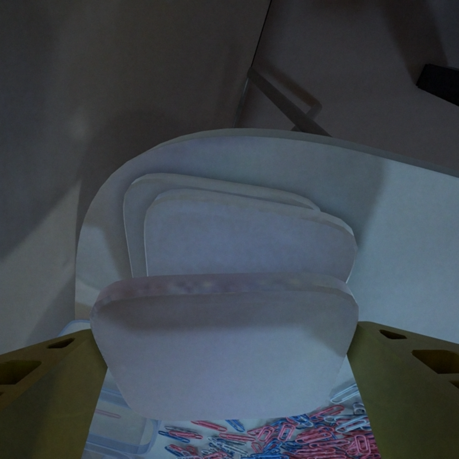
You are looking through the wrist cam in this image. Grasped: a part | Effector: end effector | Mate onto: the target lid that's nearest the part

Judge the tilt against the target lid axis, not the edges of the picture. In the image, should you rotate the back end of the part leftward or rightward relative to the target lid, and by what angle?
Leftward, 10.2°
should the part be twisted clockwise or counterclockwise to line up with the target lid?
clockwise
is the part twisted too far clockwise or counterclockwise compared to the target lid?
counterclockwise
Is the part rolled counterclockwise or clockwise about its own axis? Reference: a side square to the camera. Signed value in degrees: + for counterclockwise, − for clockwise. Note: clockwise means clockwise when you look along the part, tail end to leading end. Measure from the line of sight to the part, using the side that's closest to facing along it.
+0.5
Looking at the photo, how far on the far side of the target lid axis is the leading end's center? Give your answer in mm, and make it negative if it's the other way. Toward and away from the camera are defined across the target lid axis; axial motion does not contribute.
+6.9
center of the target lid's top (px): (238, 289)
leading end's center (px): (226, 354)
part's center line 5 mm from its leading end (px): (226, 368)
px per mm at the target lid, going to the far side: 1.7
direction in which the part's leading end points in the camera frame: [-0.02, -0.58, 0.81]
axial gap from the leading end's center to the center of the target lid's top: 25.1 mm
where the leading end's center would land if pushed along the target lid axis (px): (236, 300)
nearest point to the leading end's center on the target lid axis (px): (229, 343)
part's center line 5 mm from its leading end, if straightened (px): (224, 367)
